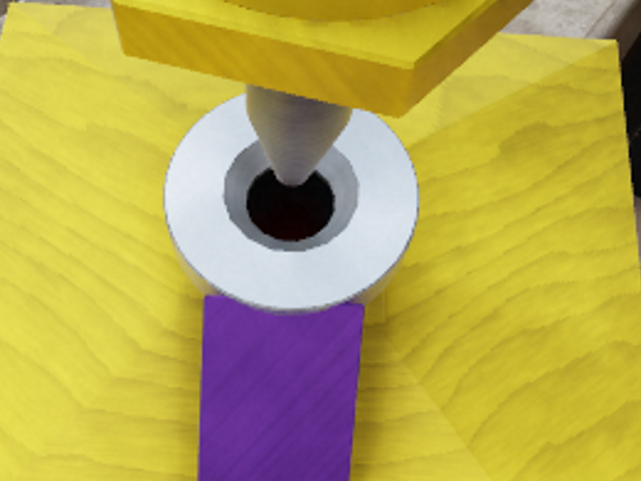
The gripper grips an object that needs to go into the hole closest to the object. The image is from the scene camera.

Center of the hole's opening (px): (290, 190)
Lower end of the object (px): (292, 171)
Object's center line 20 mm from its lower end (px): (304, 44)
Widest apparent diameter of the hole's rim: 125 px
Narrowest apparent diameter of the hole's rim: 109 px
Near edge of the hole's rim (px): (287, 247)
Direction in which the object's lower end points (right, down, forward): [-0.01, 0.39, 0.92]
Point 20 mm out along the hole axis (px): (296, 83)
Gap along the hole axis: 7.5 mm
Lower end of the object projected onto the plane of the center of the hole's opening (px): (290, 205)

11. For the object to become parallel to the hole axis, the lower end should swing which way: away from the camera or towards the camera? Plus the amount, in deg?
Away, 1 deg

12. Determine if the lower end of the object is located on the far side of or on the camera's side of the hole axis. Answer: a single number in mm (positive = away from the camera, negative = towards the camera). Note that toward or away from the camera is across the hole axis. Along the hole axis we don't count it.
-1.9

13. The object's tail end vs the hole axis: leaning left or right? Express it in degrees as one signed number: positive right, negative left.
1

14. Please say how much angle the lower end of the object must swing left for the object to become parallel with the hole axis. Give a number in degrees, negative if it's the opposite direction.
-1
